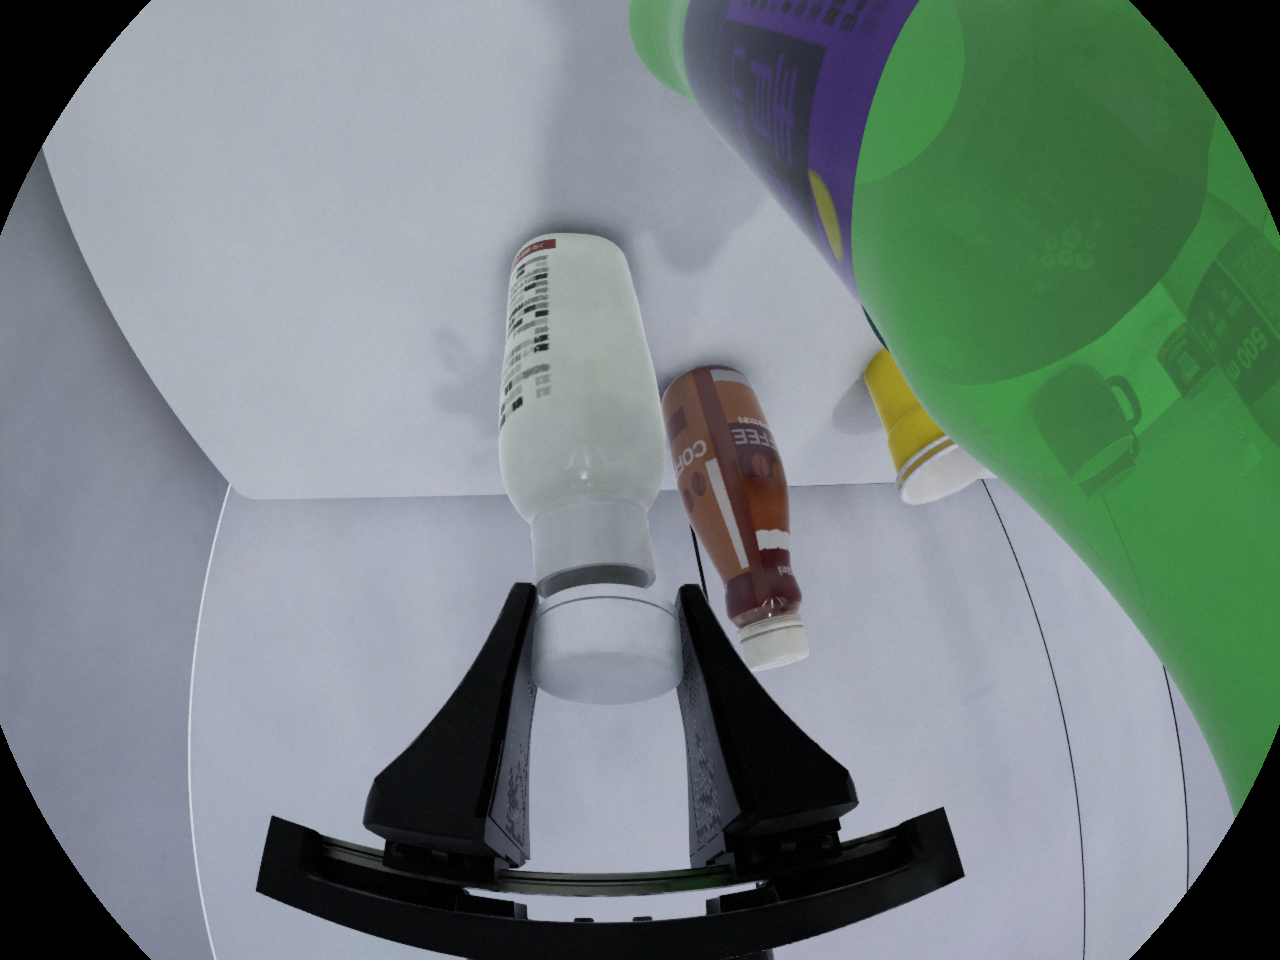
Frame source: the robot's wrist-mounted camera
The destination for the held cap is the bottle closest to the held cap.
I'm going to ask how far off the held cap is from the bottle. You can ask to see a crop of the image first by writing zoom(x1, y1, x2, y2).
zoom(450, 520, 660, 730)
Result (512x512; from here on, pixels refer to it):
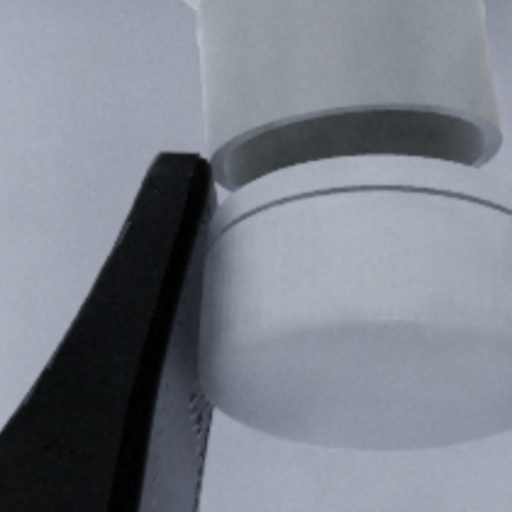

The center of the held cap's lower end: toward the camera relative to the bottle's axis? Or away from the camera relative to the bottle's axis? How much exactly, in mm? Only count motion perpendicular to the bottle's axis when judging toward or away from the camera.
2 mm away

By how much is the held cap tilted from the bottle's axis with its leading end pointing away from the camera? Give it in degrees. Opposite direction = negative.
15

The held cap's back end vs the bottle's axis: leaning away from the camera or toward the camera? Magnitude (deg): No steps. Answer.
15° toward

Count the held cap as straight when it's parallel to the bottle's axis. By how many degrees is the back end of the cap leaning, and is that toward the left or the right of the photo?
6°, toward the left.

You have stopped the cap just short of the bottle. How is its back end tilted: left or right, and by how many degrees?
Left, 6°

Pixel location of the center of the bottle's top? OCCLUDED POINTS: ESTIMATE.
(356, 160)

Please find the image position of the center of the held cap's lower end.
(382, 252)

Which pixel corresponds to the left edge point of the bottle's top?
(208, 175)

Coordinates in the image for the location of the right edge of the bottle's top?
(503, 142)

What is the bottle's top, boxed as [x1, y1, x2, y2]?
[207, 103, 502, 205]

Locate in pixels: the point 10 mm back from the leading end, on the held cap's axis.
(382, 333)

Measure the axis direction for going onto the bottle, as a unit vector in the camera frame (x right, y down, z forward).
[-0.14, -0.84, 0.52]

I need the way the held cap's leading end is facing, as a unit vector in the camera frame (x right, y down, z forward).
[-0.04, -0.69, 0.73]

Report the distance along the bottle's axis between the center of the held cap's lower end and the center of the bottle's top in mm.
11 mm

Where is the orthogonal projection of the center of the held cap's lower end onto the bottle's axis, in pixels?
(366, 250)

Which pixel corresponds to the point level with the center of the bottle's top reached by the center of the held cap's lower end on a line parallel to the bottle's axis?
(371, 163)
